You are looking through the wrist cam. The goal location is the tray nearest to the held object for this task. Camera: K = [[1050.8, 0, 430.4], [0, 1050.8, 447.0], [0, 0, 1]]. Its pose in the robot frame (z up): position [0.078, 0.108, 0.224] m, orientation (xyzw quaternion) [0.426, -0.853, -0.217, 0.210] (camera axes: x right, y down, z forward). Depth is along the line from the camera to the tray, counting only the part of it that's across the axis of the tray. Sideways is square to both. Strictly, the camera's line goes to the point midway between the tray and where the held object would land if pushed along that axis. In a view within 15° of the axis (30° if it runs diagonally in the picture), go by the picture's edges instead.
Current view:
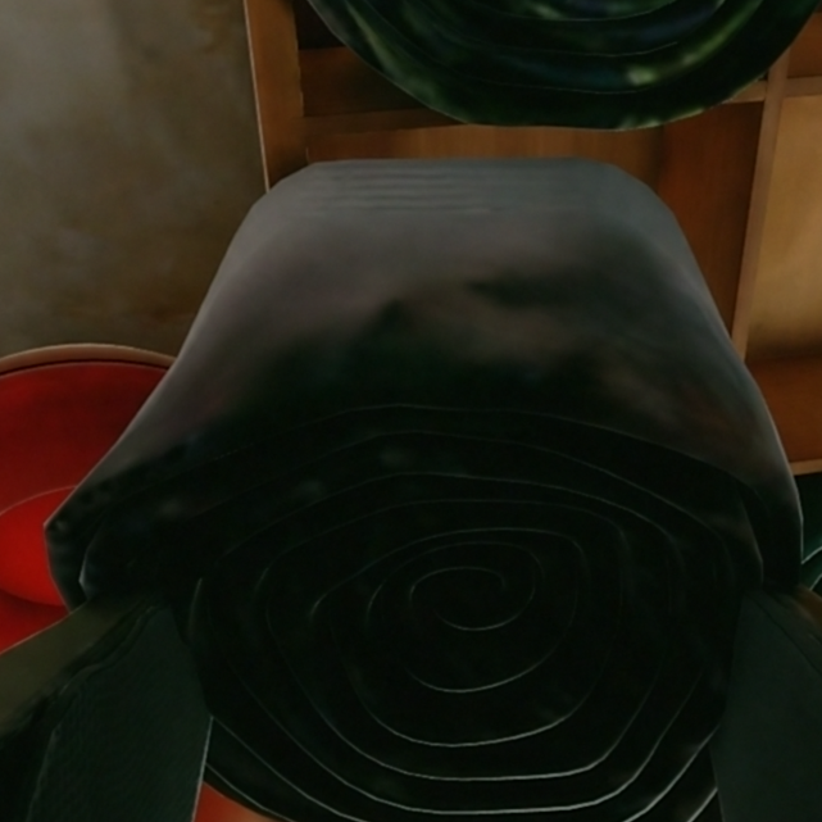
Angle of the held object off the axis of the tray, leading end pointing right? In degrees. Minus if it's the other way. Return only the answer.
11

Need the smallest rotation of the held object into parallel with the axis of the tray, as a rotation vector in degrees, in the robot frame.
[10, -6, 0]

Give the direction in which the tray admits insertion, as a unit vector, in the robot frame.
[0.00, 0.00, -1.00]

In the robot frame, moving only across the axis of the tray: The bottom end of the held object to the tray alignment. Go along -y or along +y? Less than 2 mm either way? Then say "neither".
-y

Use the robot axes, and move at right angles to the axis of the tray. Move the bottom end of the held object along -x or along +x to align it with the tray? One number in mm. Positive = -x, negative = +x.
9.9
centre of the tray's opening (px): [536, 328]
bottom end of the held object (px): [456, 377]
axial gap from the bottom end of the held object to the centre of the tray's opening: 14.5 mm
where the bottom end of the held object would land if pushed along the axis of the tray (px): [441, 339]
